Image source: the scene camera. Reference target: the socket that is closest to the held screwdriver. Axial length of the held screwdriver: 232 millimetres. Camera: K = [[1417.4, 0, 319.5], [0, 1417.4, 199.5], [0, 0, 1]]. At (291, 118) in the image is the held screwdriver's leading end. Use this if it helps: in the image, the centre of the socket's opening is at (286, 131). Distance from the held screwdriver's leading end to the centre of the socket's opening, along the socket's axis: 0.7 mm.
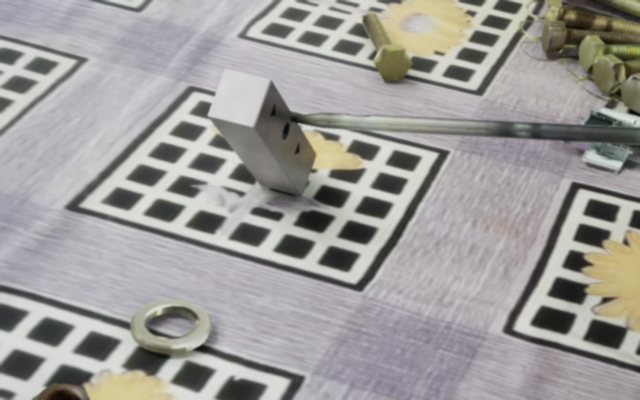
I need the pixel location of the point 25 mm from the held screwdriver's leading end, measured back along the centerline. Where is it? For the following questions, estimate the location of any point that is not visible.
(346, 121)

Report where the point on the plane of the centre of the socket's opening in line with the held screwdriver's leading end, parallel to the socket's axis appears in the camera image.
(290, 118)

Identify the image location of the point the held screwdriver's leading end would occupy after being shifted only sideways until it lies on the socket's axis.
(287, 131)

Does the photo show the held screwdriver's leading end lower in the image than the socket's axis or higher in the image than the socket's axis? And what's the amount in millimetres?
5.4 mm higher

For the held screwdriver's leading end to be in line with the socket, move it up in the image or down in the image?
Down

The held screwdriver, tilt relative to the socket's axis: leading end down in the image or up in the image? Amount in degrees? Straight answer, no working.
9° down

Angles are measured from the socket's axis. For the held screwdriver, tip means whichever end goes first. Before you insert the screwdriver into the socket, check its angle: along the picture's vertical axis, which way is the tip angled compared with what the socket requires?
Down

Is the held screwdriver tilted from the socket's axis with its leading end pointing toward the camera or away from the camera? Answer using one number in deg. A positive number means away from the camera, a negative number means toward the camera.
12

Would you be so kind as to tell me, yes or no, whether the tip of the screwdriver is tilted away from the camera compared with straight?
Yes

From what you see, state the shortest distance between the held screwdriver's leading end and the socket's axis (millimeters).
5.6
